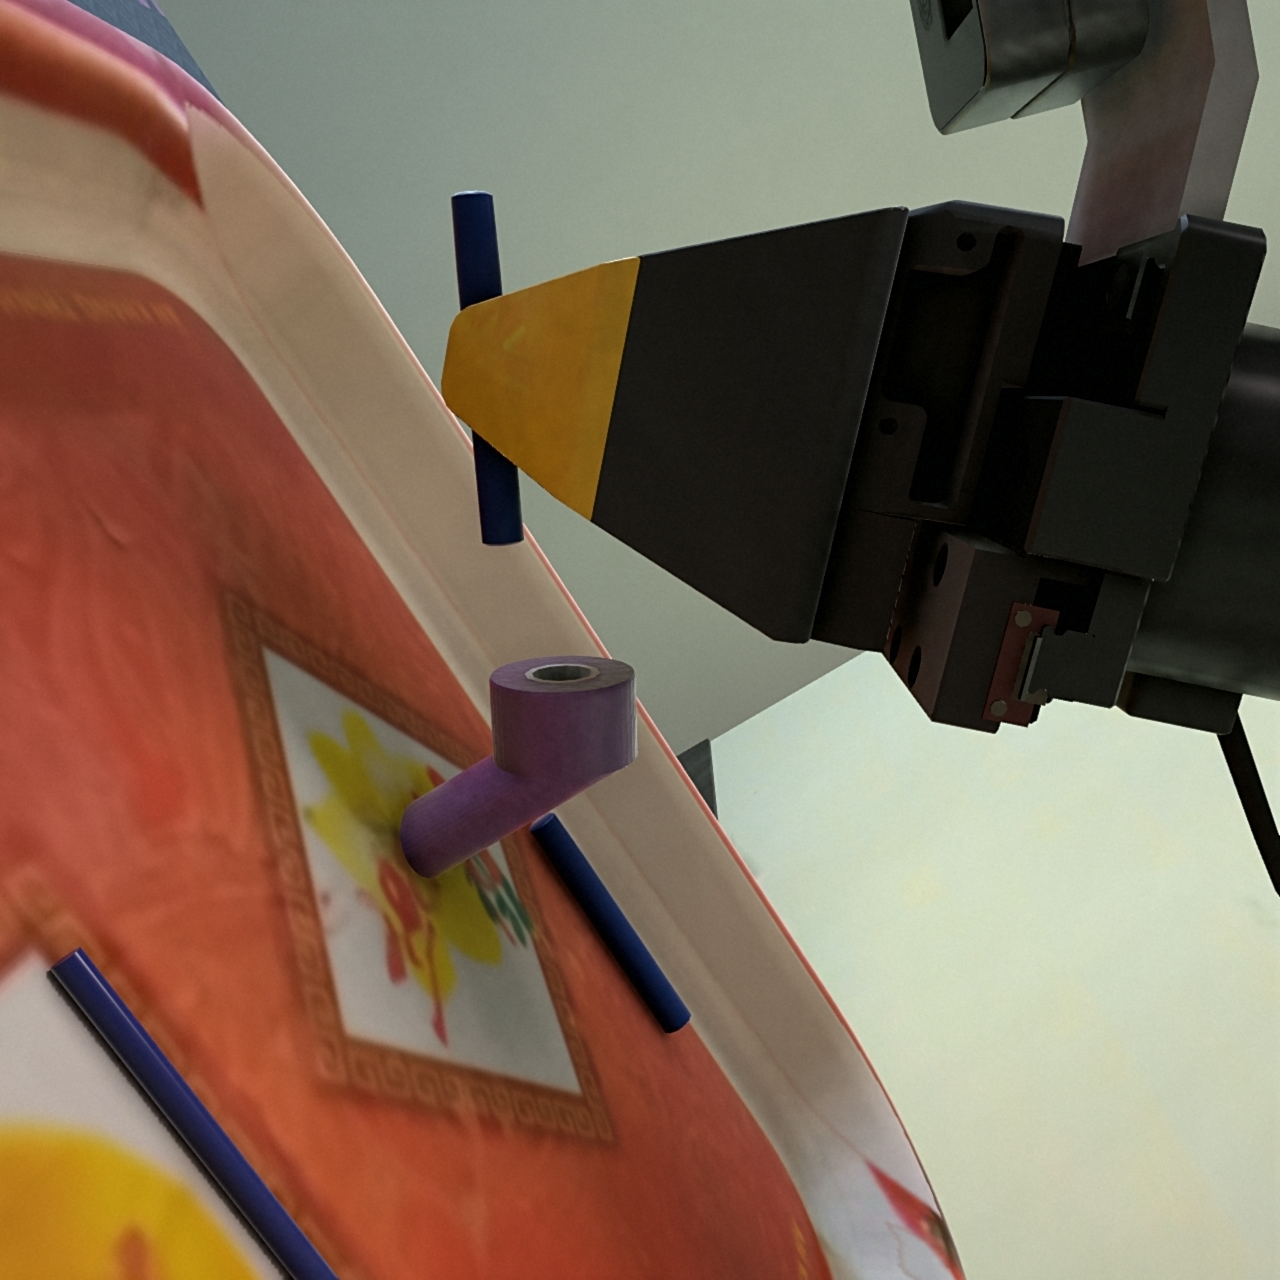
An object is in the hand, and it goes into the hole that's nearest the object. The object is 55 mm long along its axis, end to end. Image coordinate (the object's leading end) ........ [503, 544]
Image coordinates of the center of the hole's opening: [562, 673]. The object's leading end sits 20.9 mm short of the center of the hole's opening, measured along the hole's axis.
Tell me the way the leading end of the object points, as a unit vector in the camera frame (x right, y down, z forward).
[0.07, 0.98, 0.20]
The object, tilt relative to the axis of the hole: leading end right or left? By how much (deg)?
right, 2.5°
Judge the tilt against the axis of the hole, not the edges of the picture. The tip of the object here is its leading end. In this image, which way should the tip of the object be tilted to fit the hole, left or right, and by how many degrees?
Left, 2.5 degrees
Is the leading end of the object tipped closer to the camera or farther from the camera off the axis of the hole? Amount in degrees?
closer, 1.9°
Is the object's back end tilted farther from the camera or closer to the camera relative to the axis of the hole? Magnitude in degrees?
farther, 1.9°
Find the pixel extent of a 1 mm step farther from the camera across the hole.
1.5
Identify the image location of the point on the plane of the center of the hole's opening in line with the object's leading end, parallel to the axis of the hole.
[509, 666]
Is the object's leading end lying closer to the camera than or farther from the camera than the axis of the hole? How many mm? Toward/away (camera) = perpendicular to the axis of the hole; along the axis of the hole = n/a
farther, 5.9 mm
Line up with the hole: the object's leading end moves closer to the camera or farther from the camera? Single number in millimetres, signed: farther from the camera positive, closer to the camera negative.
-5.9
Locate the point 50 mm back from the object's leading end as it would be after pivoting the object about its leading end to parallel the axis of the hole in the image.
[488, 225]
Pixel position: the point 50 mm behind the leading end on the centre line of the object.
[474, 227]
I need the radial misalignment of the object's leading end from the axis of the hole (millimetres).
10.6 mm
